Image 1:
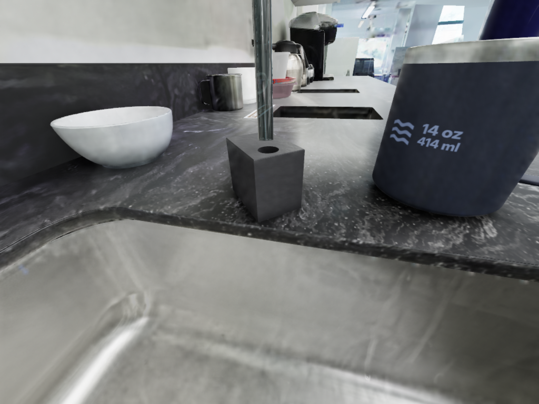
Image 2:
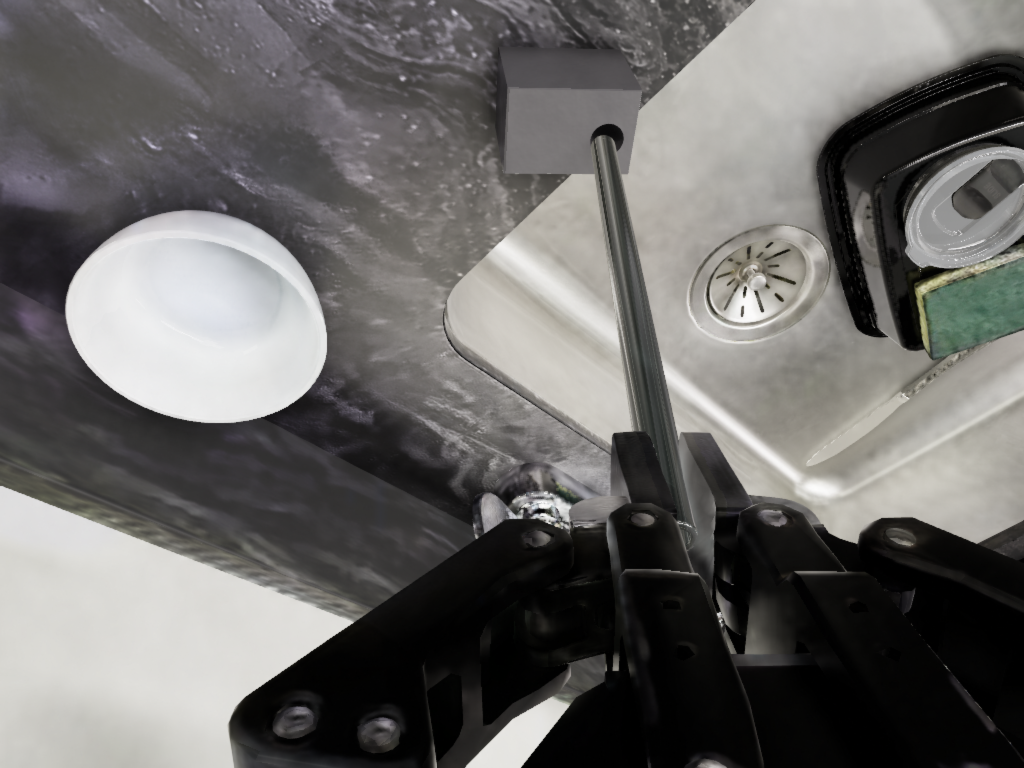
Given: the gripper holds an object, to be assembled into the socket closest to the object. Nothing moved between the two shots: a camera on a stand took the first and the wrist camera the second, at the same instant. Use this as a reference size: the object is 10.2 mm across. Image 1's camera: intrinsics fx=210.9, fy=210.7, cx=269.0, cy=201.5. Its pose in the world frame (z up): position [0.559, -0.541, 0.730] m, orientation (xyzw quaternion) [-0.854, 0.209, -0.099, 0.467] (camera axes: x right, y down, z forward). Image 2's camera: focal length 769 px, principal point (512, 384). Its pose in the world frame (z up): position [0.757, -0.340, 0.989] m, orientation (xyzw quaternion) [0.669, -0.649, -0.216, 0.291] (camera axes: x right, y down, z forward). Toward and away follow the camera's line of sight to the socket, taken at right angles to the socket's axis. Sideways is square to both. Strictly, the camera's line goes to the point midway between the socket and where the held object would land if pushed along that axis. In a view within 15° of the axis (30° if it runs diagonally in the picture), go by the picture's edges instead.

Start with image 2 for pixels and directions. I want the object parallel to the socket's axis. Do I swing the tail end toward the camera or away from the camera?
away
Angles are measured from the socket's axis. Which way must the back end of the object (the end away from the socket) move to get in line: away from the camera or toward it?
Away from the camera
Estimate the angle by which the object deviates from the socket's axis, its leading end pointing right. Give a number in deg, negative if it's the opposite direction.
+4
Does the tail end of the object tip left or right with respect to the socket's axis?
left
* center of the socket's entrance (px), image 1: (268, 149)
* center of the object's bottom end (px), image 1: (265, 139)
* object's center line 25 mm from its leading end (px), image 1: (264, 97)
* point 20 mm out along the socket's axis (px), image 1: (267, 118)
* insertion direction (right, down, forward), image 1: [0.03, 0.84, 0.55]
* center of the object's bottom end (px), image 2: (603, 147)
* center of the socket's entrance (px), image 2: (606, 140)
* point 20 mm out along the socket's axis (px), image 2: (615, 161)
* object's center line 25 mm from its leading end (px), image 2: (607, 171)
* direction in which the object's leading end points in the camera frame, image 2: [0.03, -0.62, 0.79]
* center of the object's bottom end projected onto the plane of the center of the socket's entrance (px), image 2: (600, 140)
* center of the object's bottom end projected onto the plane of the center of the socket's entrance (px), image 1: (266, 148)
